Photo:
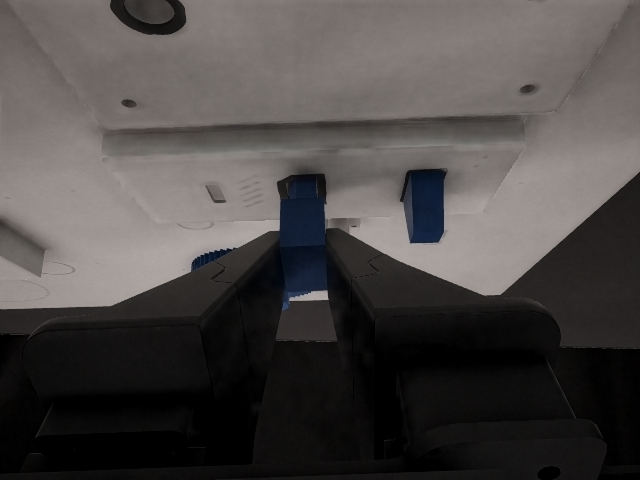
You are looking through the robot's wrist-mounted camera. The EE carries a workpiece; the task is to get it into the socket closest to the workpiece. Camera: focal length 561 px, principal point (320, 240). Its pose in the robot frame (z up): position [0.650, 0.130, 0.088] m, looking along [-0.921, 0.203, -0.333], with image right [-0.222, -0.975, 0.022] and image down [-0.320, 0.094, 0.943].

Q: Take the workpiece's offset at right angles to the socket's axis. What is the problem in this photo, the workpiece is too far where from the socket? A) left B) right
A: B
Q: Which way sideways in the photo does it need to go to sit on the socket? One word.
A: left
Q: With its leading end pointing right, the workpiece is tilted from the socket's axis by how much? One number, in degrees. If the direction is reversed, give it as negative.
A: 0
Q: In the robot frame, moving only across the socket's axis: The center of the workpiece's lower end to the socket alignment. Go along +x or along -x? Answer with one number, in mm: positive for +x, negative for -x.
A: -6.4
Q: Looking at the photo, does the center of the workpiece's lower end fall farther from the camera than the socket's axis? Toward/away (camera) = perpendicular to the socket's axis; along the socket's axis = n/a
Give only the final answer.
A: no
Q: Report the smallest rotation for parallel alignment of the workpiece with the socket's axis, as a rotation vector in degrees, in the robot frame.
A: [-4, -18, 0]
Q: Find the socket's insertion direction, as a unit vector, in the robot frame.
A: [0.00, 0.00, -1.00]
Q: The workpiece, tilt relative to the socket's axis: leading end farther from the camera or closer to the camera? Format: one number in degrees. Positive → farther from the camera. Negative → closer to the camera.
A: +19
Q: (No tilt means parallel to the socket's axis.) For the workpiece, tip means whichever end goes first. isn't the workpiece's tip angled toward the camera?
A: no
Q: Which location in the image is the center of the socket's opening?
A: (302, 190)
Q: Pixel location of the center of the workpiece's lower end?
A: (304, 196)
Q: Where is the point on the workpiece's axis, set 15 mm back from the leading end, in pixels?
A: (304, 235)
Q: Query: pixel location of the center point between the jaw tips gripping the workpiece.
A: (308, 240)
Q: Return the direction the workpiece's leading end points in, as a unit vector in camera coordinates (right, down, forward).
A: [-0.02, -0.78, 0.62]
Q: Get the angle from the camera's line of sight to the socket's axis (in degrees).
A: 66
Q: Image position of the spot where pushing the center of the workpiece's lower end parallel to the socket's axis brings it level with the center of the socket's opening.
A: (304, 181)
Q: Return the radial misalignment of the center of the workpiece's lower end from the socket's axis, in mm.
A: 6.8
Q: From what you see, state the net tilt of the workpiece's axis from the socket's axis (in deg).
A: 19
